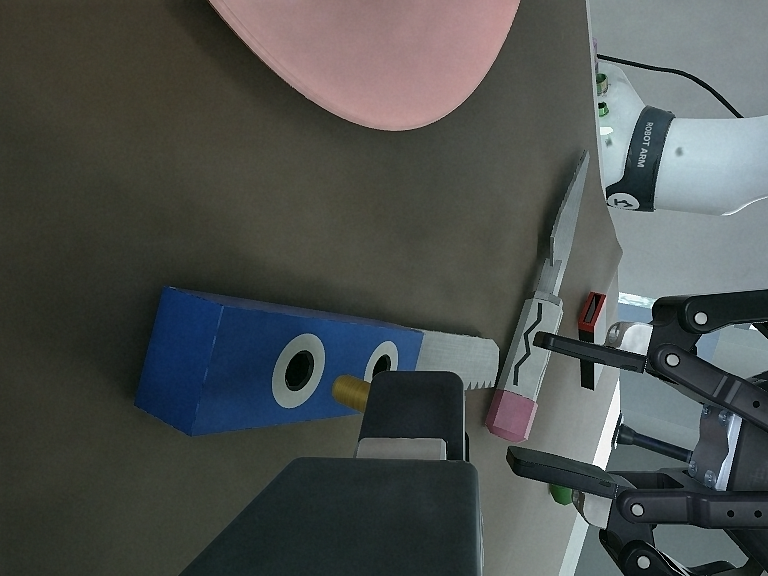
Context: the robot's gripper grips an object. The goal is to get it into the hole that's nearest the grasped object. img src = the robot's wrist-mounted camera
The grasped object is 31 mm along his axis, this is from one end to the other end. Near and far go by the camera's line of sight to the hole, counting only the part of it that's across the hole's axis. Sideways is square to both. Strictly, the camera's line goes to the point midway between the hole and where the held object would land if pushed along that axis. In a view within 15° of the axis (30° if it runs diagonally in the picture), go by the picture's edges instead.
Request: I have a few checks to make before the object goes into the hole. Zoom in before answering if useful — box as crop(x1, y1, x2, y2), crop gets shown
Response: crop(270, 330, 390, 450)
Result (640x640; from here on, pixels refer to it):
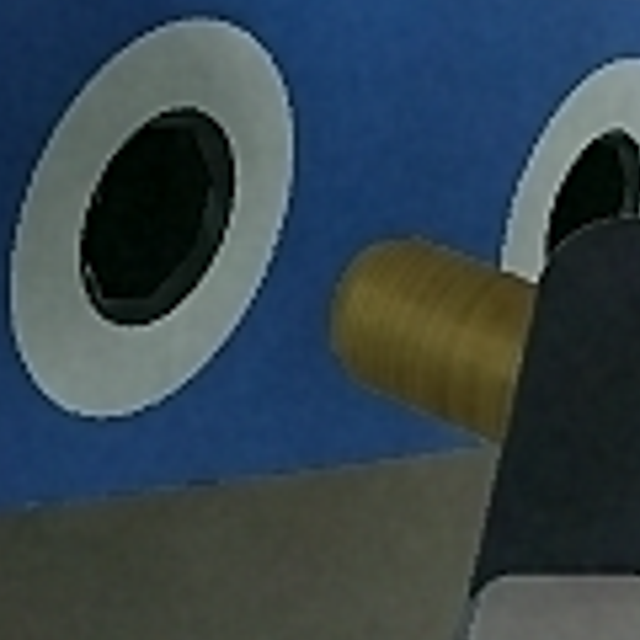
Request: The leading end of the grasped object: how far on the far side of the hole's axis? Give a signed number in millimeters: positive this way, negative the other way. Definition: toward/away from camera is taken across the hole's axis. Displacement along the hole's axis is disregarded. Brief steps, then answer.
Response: Leading end at (363, 299), hole at (160, 216)
Gap along the axis ≈ 9.4 mm
Pushed straight in, it lands at (226, 246)
Its miss has a component of 72.5 px further from the camera
Scale that way ≈ 11.51 px/mm
Offset = 72.5 / 11.51 = 6.3 mm
=> 6.3
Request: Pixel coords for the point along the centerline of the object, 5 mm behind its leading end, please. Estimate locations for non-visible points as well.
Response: (440, 331)
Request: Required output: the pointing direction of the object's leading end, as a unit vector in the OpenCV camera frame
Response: [-0.82, -0.22, 0.53]
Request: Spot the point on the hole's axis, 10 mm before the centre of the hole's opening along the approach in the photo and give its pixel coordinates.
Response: (310, 274)
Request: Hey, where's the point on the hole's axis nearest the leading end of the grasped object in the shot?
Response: (300, 270)
